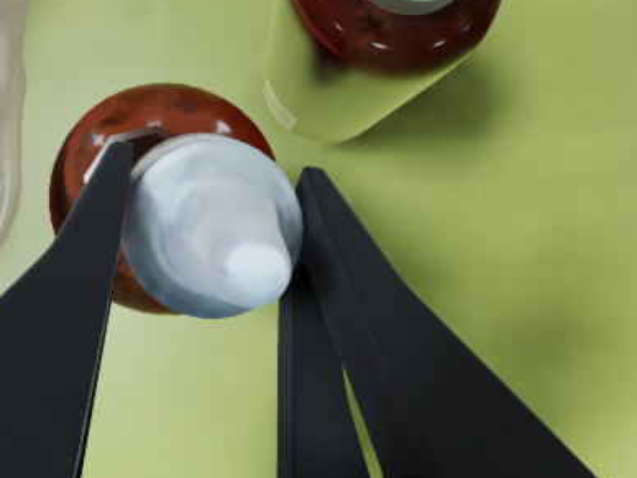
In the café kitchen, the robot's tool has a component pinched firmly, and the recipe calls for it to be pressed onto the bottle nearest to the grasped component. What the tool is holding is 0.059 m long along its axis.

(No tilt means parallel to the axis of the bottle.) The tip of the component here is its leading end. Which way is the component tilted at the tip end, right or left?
Left
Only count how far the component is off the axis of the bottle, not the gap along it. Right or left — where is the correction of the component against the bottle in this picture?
Left
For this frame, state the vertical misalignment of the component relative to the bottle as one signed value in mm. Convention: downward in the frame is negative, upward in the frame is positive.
-5 mm
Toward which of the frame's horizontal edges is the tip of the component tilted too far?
Toward the top edge
